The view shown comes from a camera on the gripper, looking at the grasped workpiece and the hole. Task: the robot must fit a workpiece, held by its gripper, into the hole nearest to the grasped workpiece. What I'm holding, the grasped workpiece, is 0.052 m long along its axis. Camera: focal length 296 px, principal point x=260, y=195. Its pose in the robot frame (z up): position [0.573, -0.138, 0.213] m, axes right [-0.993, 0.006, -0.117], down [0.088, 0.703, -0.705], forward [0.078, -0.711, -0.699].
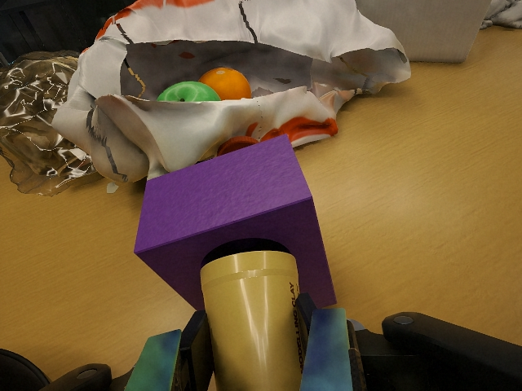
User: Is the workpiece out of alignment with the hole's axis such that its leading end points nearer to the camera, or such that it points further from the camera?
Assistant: Nearer
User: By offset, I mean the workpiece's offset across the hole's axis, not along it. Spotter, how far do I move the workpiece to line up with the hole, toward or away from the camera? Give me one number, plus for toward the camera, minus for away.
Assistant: -11 mm
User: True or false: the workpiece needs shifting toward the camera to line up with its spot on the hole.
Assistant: False
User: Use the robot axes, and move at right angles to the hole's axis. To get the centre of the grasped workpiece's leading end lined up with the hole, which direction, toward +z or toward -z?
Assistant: -z
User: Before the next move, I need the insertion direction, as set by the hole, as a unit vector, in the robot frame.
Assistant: [0.15, -0.99, 0.00]
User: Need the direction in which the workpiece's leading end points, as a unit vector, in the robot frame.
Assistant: [0.11, -0.95, 0.29]
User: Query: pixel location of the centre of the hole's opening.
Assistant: x=247, y=267
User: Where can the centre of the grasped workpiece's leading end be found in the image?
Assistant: x=248, y=267
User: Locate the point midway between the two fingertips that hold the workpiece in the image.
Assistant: x=256, y=323
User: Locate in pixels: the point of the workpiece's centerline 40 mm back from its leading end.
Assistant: x=261, y=362
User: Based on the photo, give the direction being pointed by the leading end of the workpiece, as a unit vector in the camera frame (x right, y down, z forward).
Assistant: [-0.15, -0.86, 0.48]
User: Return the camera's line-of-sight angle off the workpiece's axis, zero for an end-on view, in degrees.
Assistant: 74°
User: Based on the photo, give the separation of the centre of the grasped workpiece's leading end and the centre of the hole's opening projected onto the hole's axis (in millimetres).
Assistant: 7 mm
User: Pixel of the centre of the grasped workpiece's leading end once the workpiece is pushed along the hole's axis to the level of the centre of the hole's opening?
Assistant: x=247, y=255
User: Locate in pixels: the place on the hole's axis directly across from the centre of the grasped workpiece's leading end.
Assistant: x=249, y=279
